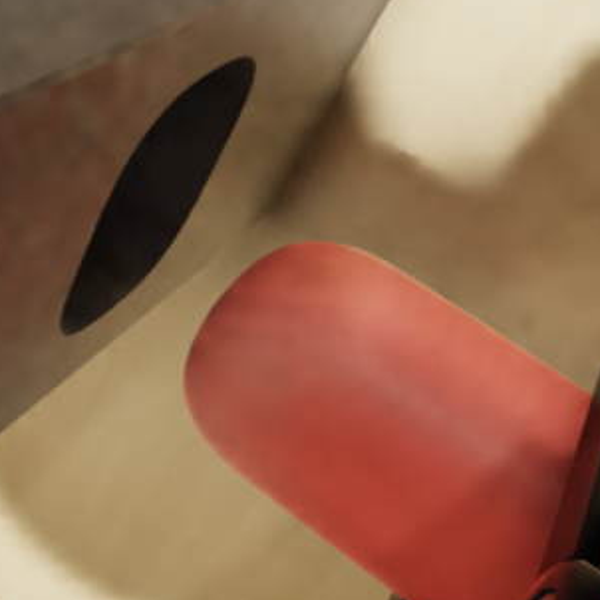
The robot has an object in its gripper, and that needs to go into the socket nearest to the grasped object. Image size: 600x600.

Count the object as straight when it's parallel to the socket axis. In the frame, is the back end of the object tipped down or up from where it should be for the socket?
up
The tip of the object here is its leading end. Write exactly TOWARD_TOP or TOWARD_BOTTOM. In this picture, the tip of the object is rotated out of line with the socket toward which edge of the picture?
TOWARD_BOTTOM
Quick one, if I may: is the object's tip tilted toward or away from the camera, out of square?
Toward
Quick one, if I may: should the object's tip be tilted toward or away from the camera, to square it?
Away
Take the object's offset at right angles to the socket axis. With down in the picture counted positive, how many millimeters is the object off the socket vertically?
5 mm
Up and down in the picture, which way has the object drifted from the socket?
Down
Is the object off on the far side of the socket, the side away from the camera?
Yes
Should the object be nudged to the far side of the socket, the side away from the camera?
No
